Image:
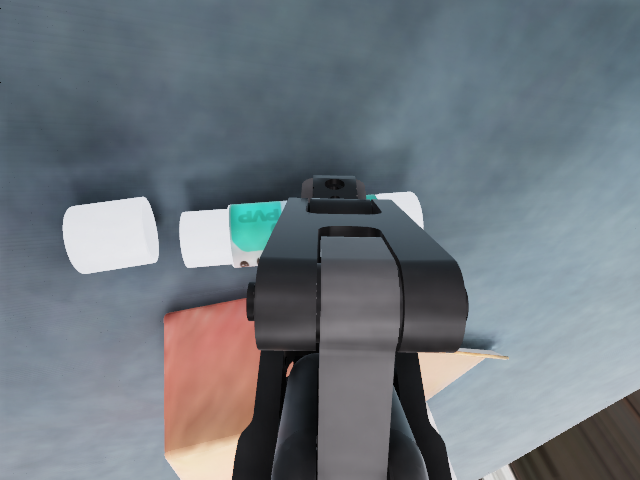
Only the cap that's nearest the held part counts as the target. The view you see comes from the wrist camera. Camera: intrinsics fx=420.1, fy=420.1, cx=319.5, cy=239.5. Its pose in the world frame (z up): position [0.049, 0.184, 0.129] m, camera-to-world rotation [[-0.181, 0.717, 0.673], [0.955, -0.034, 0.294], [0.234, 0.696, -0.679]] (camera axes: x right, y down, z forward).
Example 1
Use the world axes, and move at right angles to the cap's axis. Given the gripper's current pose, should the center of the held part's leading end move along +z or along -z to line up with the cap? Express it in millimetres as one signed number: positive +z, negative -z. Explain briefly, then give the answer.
Move down in the image ≈ -5.5 mm, along [0.72, 0.13, 0.68]
Move farther from the camera ≈ -1.4 mm, along [0.67, 0.12, -0.74]
z: -5.5 × 0.68 + -1.4 × -0.74 = -2.7 mm
So: -2.7
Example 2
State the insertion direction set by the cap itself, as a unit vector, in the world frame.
[0.17, -0.99, 0.00]
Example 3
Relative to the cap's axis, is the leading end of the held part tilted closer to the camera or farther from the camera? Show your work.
If it were straight, the held part would be seen about 83° from end-on
It's seen about 79° from end-on
Its tail end leans 83 - 79 = 4° closer to the camera, so its leading end points farther from the camera
So: farther
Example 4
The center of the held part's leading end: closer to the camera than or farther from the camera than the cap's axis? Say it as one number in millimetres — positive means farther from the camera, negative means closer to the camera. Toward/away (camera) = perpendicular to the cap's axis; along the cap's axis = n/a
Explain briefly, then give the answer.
Leading end at (185, 239), cap at (150, 229)
Gap along the axis ≈ 11.1 mm
Pushed straight in, it lands at (153, 244)
Its miss has a component of 0.8 px farther from the camera
Scale that way ≈ 0.6 px/mm
Offset = 0.8 / 0.6 = 1.3 mm
So: 1.3
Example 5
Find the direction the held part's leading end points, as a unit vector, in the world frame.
[0.16, -0.98, -0.10]
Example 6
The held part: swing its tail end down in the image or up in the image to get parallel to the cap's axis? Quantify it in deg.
4° up
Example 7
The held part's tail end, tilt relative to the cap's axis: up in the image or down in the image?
down
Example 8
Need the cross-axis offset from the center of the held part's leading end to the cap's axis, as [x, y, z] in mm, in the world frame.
[-4.9, -0.9, -2.7]
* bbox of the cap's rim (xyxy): [141, 201, 157, 258]
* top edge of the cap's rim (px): (145, 200)
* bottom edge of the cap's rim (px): (155, 258)
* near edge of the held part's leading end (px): (179, 241)
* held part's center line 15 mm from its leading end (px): (228, 236)
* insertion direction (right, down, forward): [-0.97, 0.16, -0.17]
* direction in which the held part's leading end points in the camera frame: [-0.99, 0.08, -0.11]
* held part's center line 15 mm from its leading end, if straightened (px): (227, 233)
